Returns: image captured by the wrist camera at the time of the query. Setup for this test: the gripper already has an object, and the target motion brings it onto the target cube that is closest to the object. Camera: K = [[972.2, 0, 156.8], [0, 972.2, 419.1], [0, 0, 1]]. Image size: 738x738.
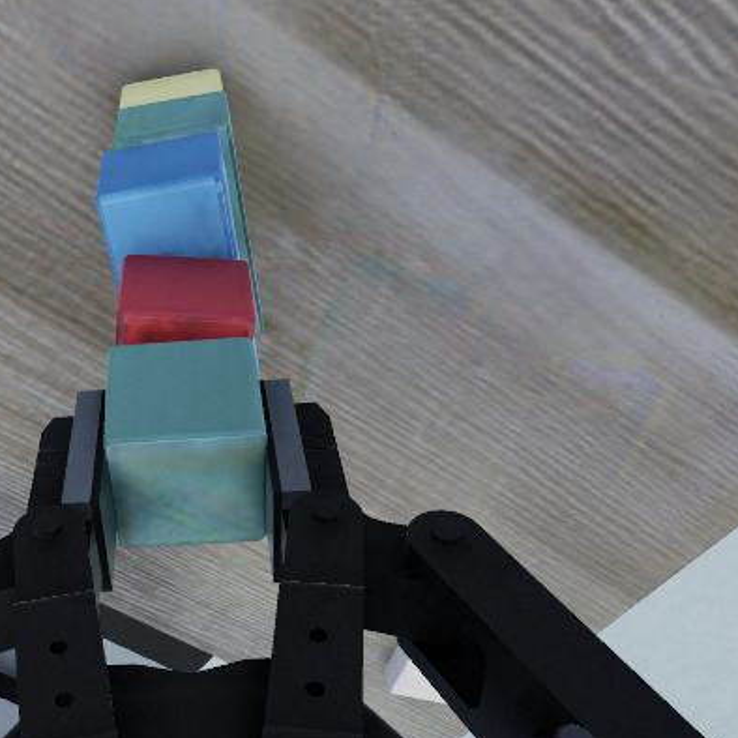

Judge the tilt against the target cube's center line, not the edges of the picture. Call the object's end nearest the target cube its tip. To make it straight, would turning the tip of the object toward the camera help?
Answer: No

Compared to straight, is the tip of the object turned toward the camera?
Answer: Yes

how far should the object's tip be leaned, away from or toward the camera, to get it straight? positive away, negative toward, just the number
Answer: +9°

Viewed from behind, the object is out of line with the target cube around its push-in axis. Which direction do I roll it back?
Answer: Clockwise

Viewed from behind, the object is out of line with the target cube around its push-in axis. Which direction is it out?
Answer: Counterclockwise
